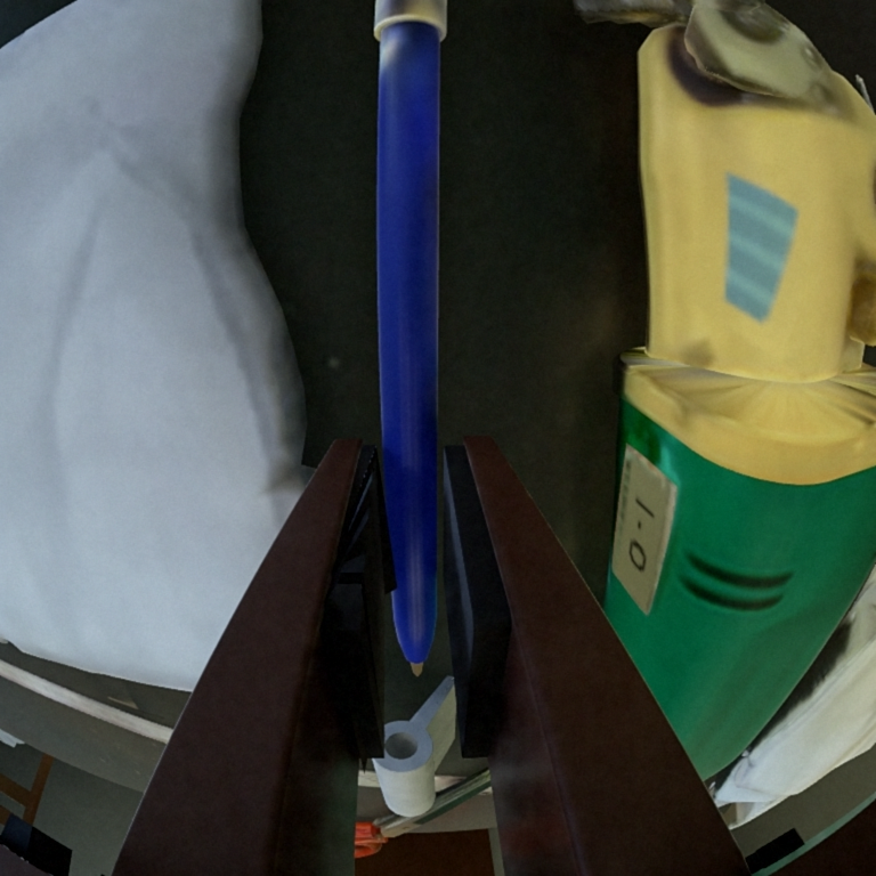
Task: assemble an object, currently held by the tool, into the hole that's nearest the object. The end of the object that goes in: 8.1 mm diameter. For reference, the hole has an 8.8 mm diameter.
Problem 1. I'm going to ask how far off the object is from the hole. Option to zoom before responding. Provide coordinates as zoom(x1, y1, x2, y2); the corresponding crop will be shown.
zoom(260, 590, 490, 820)
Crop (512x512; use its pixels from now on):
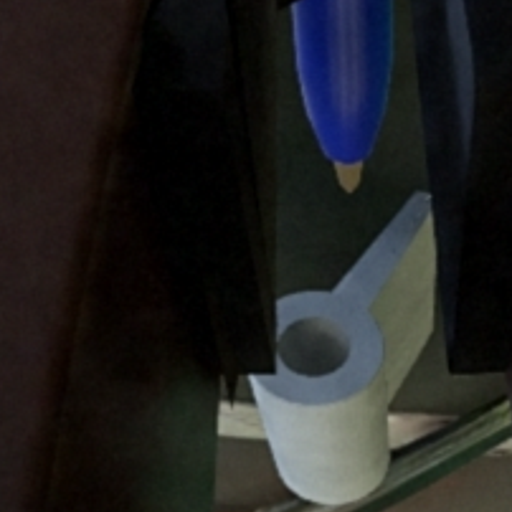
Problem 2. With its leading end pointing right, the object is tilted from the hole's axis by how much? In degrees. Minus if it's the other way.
-1
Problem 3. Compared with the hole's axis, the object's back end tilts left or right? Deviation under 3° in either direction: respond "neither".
neither
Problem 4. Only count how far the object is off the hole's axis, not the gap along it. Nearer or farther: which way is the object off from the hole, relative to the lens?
Farther
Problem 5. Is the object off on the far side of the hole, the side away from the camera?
Yes
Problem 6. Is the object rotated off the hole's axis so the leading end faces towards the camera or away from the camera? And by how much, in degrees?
0°
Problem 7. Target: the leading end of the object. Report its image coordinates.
[349, 193]
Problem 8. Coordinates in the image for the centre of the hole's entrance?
[314, 346]
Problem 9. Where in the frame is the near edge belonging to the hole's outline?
[317, 377]
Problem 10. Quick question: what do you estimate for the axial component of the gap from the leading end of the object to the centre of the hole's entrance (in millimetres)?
31 mm
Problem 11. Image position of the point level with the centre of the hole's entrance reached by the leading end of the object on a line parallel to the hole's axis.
[360, 334]
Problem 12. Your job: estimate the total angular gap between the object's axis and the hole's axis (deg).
1°
